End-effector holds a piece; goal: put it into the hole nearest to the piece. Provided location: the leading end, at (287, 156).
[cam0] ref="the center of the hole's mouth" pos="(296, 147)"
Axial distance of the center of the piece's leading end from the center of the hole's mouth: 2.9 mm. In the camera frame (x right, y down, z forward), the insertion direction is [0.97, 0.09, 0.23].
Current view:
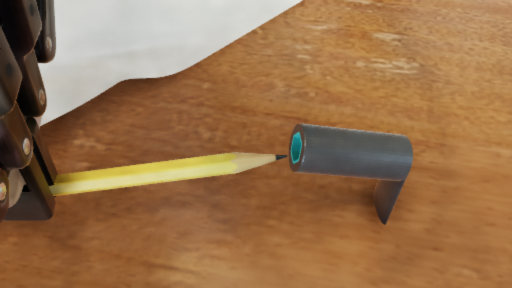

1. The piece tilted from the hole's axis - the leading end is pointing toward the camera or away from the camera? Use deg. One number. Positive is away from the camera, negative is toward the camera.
-16
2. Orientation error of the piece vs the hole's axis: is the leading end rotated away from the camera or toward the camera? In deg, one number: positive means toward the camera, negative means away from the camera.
+16
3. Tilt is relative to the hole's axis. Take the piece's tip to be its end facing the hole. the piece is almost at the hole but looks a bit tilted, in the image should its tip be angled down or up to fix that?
its tip should be angled down.
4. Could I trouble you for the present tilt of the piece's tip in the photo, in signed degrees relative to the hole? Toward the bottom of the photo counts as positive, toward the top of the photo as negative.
-13°
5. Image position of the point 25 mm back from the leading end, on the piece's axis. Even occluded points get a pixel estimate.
(217, 164)
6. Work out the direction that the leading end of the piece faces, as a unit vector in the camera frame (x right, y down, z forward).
[0.99, -0.13, -0.04]
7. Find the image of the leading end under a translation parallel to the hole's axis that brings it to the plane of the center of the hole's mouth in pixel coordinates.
(295, 156)
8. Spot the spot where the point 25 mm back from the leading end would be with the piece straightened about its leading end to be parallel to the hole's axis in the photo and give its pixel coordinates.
(217, 149)
